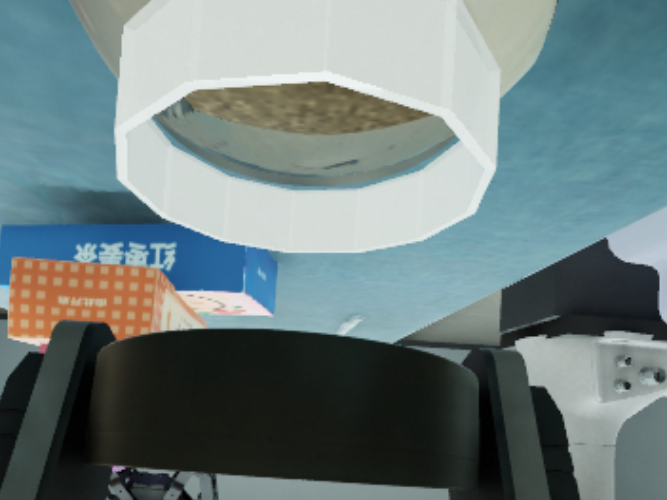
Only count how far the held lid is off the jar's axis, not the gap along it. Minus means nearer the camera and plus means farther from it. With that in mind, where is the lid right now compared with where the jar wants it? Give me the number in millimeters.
+11 mm
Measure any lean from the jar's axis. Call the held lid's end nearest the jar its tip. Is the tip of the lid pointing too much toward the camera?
No
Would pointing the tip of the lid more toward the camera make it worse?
No
